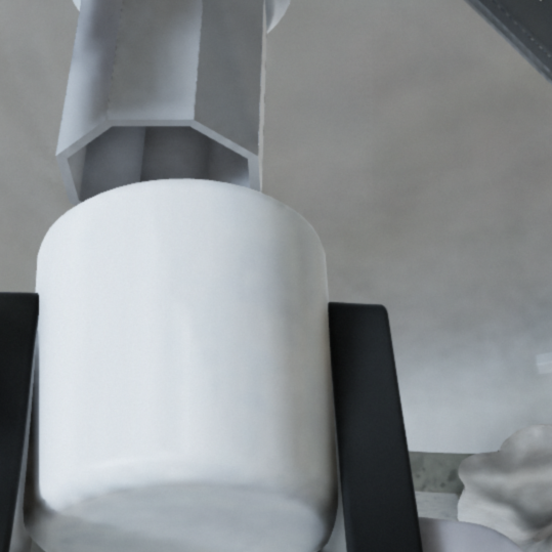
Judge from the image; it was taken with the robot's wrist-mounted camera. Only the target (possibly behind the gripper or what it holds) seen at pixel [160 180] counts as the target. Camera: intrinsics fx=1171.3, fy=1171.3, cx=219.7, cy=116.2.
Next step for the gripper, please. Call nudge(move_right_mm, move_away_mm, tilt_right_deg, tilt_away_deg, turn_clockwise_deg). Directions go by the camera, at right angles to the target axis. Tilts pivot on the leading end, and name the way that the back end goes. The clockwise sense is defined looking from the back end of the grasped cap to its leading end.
nudge(-3.6, 9.0, -4, 1, 0)
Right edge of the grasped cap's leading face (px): (321, 257)
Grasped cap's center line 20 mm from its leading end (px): (181, 408)
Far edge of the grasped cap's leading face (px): (174, 320)
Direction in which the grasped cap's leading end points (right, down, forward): [-0.02, -0.78, 0.62]
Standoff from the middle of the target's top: 16.5 mm
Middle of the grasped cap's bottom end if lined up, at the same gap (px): (150, 287)
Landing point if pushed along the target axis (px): (190, 143)
